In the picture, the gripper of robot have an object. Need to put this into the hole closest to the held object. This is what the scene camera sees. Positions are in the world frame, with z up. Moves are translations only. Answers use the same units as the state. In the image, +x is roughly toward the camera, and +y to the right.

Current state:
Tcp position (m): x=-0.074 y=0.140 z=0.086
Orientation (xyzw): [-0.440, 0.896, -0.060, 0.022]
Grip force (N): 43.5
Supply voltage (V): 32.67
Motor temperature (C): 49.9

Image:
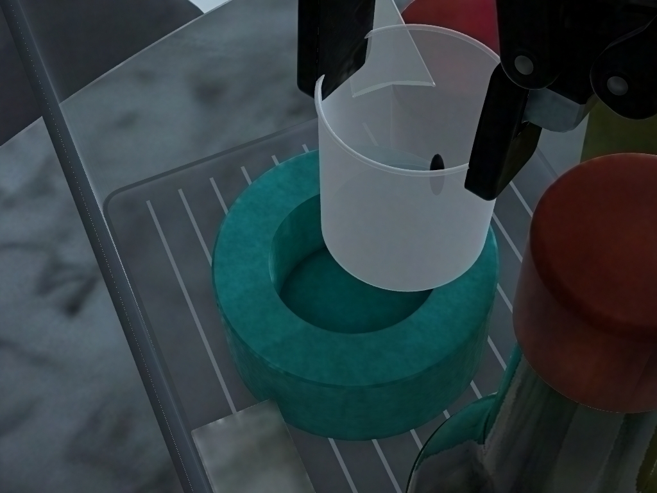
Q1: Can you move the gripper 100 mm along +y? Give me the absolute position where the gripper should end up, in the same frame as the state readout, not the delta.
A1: x=-0.074 y=0.240 z=0.086

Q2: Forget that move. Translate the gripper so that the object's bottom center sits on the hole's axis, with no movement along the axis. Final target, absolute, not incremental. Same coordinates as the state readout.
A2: x=-0.071 y=0.127 z=0.086

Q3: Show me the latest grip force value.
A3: 43.5 N
